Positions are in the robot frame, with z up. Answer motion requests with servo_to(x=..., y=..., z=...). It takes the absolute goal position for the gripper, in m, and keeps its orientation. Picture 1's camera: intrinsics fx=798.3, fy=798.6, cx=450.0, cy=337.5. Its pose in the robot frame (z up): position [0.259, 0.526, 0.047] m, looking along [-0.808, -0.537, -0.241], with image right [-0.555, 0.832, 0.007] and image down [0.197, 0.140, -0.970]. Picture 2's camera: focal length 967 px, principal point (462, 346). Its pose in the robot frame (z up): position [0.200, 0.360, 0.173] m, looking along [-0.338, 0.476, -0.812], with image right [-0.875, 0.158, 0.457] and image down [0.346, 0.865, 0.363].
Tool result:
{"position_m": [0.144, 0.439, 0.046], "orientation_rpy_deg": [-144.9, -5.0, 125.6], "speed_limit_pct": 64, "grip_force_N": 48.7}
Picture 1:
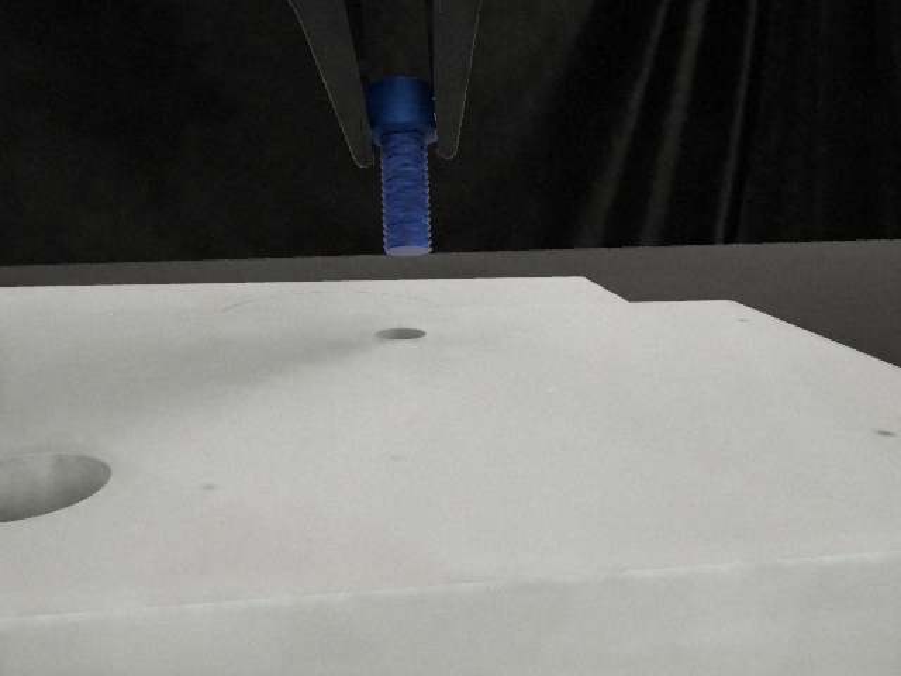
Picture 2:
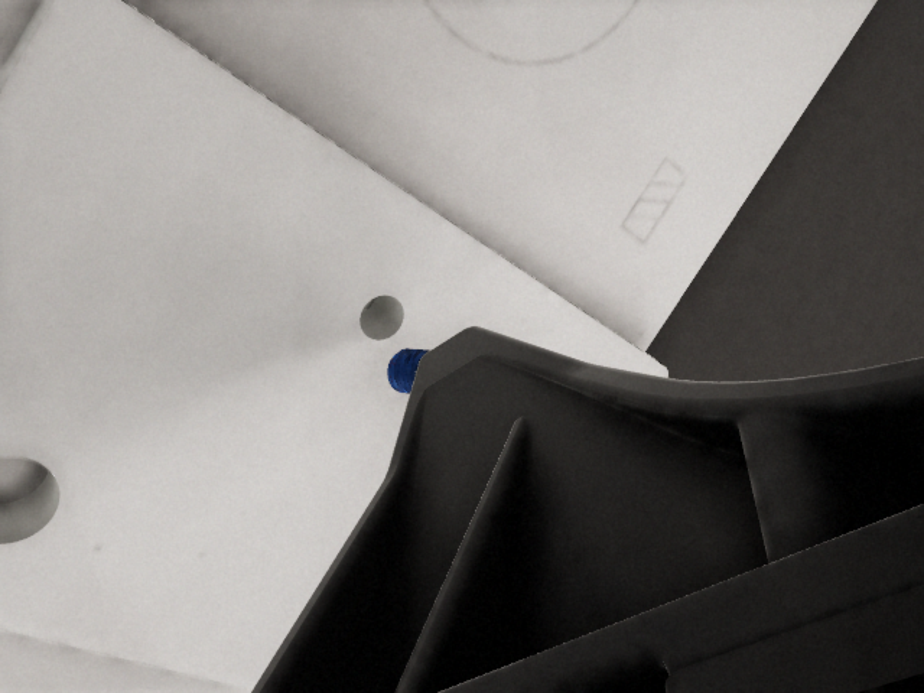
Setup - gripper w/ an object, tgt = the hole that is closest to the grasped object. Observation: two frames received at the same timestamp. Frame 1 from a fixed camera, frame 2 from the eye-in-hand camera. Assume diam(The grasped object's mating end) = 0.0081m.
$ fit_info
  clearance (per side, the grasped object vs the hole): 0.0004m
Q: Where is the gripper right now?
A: [0.144, 0.439, 0.046]
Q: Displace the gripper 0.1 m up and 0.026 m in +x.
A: servo_to(x=0.170, y=0.439, z=0.146)
